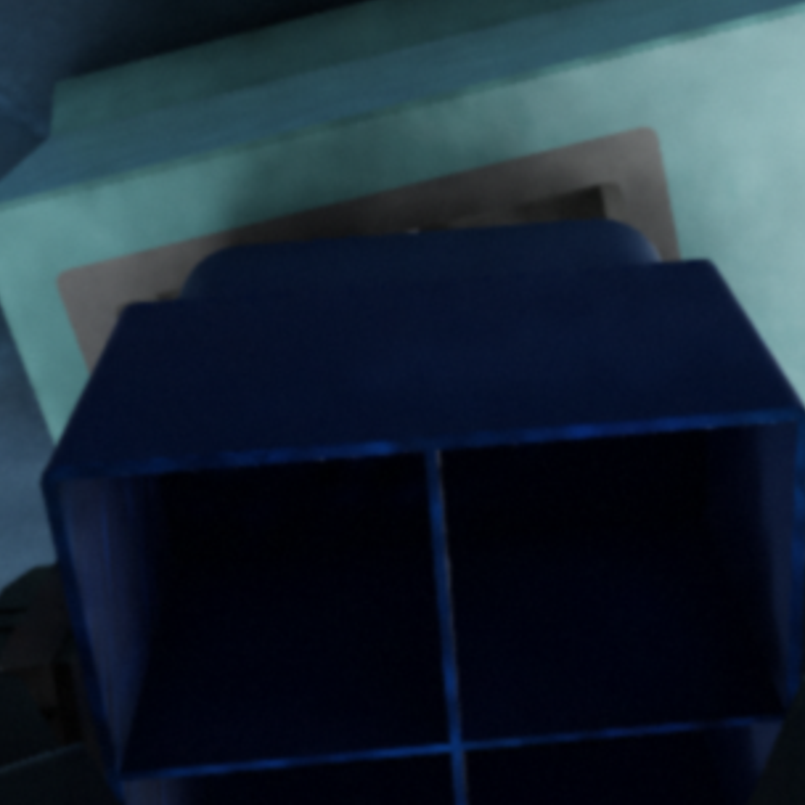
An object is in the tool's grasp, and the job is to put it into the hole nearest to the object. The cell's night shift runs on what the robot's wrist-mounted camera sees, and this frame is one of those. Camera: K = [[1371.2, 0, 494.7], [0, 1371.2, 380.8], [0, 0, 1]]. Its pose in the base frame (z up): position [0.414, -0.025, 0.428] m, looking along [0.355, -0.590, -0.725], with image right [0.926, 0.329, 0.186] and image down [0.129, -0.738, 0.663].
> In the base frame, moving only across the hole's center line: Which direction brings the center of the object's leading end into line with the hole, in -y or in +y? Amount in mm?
4.9 mm -y
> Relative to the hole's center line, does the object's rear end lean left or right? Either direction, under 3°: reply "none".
none
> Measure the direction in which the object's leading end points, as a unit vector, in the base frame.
[0.21, -0.25, -0.95]
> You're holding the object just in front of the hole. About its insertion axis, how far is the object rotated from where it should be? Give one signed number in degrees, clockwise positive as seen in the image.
+9.6°
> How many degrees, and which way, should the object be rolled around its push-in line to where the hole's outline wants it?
9.6° counterclockwise.
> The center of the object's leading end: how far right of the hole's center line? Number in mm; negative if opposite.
1.2
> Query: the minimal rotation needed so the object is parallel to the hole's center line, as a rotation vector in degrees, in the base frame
[-3, 0, -1]
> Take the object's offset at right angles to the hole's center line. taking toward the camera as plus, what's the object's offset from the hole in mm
+5.0 mm
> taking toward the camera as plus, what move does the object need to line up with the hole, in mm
-5.0 mm
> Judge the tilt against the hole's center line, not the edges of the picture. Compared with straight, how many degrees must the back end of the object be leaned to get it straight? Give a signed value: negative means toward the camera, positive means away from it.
-3.3°
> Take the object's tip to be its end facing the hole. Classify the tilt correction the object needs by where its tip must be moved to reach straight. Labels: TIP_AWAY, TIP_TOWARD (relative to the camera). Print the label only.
TIP_AWAY
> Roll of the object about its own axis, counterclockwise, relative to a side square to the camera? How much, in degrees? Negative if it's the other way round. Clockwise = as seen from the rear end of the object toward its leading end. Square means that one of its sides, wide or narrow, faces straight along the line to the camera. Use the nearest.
0.9
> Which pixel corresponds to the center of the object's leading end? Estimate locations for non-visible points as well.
x=436, y=449
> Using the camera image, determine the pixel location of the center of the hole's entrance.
x=429, y=471
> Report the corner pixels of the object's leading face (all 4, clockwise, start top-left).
x=169, y=249, x=662, y=212, x=664, y=621, x=236, y=658
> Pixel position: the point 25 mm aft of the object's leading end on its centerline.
x=442, y=549
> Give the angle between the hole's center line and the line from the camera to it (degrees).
24.8
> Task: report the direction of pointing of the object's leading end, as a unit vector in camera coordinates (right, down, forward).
[-0.07, -0.41, 0.91]
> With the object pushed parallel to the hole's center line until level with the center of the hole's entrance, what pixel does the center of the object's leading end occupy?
x=434, y=436
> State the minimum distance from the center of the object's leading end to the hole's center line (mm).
5.2
